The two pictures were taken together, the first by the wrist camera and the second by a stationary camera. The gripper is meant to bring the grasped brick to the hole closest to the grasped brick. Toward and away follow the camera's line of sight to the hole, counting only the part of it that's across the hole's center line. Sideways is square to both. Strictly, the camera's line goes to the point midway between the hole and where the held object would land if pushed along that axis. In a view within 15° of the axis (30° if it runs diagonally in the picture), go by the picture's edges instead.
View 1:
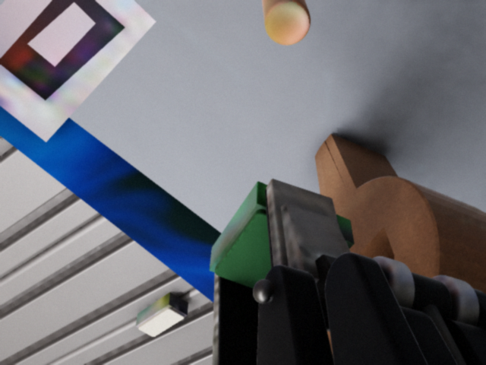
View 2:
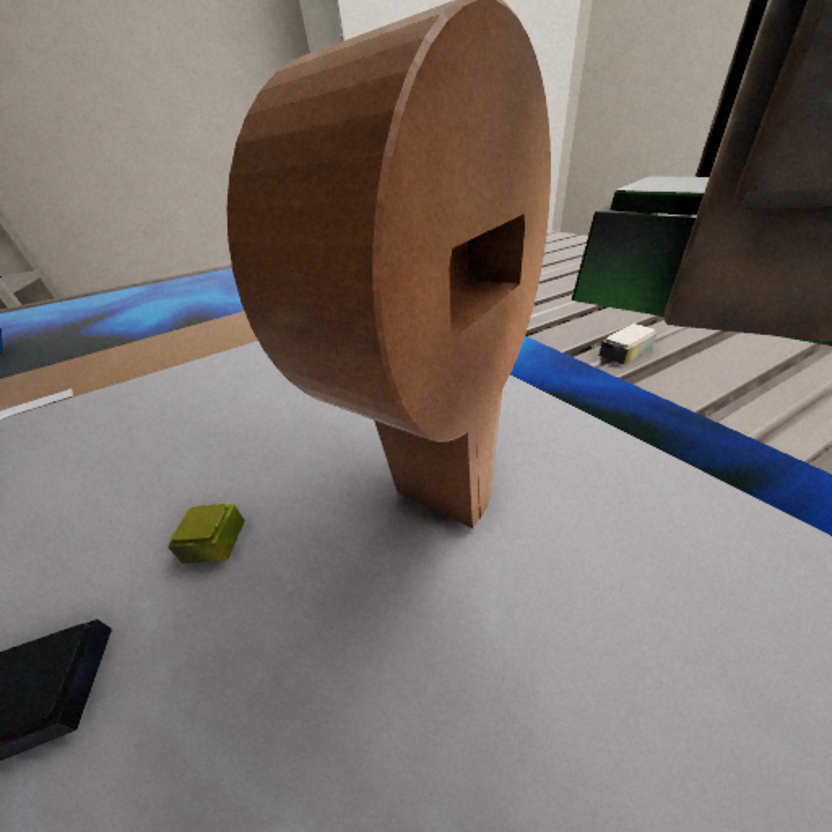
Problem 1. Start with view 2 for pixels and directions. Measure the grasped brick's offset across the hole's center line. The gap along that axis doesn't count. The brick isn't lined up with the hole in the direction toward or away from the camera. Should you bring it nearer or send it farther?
Farther

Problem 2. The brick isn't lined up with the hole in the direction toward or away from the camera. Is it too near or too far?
Too near

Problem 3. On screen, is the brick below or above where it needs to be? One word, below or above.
above

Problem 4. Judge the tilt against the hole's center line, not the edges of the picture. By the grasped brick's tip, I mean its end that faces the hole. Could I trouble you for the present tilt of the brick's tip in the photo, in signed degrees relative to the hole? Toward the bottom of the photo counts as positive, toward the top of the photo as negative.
-4°

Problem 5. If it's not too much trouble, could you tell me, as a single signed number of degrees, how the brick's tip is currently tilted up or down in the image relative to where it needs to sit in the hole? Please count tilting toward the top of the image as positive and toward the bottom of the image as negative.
+4°

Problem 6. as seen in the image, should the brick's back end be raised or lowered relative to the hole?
it should be raised.
